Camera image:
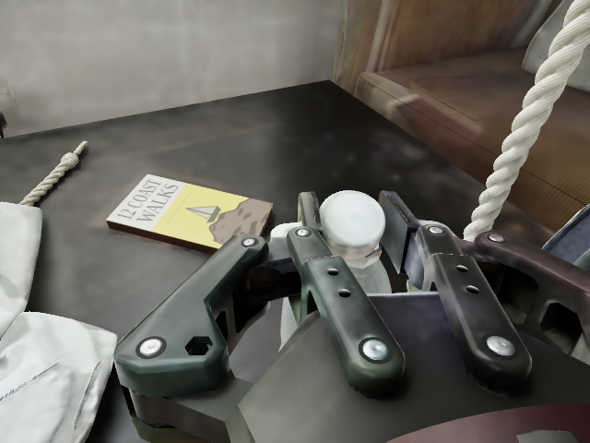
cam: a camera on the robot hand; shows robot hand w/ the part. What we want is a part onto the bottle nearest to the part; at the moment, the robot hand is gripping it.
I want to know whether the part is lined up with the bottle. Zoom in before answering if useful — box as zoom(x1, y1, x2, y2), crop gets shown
zoom(280, 170, 390, 280)
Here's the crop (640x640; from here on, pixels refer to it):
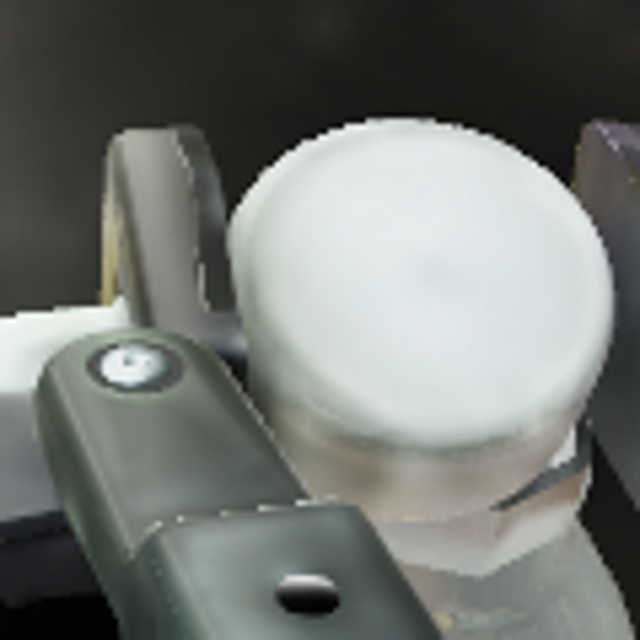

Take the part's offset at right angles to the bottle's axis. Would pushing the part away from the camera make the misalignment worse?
No

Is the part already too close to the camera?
Yes

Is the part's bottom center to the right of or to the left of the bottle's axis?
left

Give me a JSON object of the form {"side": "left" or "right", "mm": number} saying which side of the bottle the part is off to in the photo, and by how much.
{"side": "left", "mm": 5.2}

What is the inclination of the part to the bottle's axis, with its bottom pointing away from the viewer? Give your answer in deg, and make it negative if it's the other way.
+16

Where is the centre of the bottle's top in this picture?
(453, 393)

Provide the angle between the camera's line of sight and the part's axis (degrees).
31

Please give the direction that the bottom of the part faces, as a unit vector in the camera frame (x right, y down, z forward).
[-0.02, 0.51, 0.86]

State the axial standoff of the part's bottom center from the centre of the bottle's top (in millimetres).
4.6

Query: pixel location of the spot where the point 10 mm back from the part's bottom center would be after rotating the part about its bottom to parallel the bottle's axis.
(421, 260)
